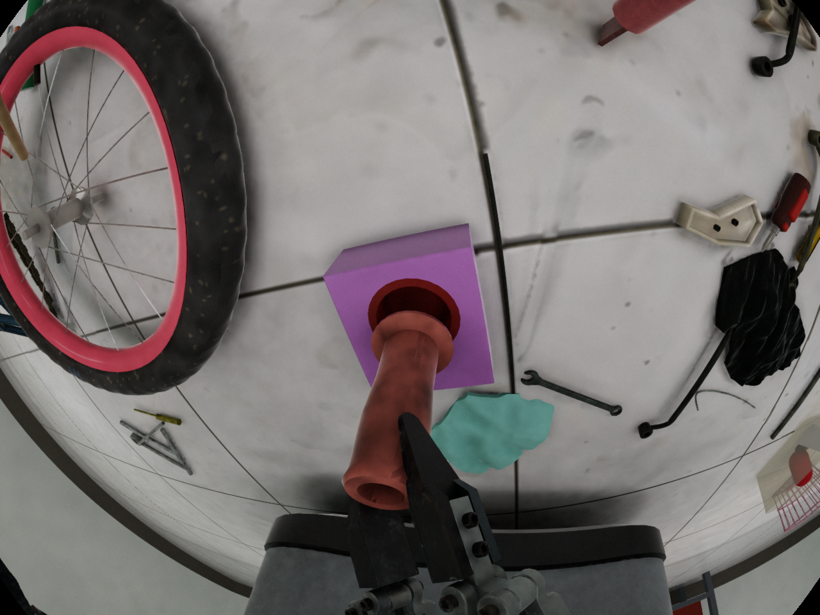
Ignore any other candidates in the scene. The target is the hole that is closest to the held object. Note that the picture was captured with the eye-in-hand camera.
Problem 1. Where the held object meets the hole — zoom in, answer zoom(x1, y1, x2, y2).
zoom(190, 220, 530, 560)
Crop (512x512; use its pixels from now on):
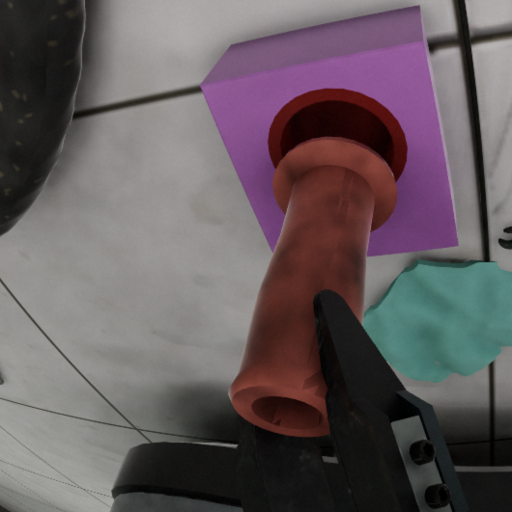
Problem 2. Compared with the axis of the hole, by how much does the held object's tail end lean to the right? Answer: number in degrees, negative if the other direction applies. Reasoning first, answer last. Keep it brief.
Leading end at [335, 187]
50 mm back along its center line: [312, 298]
If it were straight, that would be at [313, 299]
The difference has a component of 1.4 px to the left
At about 3.67 px/mm, that's 1.4 / 3.67 = 0.4 mm
Its tail end leans asin(0.4 / 50) = 0° that way
Answer: 0
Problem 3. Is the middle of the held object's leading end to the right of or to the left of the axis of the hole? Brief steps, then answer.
Leading end at [335, 187], hole at [336, 151]
Gap along the axis ≈ 22.1 mm
Pushed straight in, it lands at [342, 152]
Its miss has a component of 5.7 px to the right
Scale that way ≈ 2.62 px/mm
Offset = 5.7 / 2.62 = 2.2 mm
Answer: right
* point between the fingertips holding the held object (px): [289, 314]
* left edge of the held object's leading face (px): [275, 175]
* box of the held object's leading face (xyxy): [275, 136, 396, 232]
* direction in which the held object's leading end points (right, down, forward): [0.13, -0.52, 0.84]
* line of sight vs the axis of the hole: 35°
